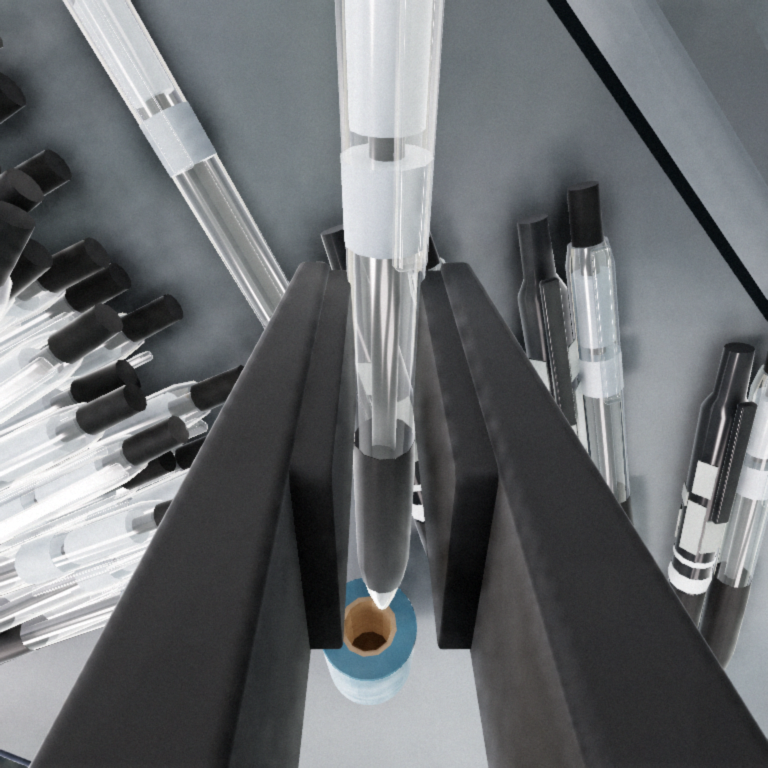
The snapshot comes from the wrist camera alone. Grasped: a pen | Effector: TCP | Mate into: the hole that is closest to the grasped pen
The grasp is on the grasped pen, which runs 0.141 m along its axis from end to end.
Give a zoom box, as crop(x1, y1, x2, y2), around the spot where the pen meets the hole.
crop(280, 520, 470, 710)
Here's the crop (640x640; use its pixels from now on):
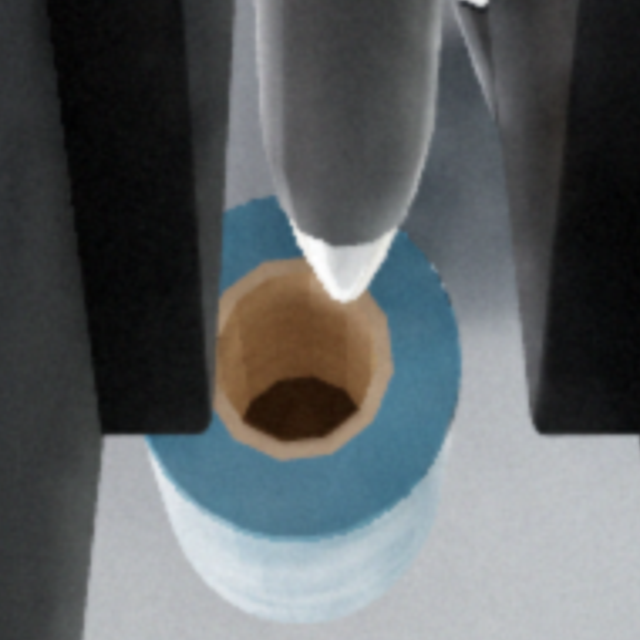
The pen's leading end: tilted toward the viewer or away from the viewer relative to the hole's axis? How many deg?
10° toward
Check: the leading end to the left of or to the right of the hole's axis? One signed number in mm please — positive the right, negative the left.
3.7
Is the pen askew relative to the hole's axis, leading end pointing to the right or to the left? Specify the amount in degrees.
1° left
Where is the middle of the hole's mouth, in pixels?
(296, 354)
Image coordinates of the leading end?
(344, 287)
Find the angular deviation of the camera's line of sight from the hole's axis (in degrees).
16
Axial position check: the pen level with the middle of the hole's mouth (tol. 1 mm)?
no
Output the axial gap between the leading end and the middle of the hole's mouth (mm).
15.8
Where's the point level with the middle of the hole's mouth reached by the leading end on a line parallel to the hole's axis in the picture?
(344, 354)
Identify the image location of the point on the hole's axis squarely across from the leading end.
(292, 288)
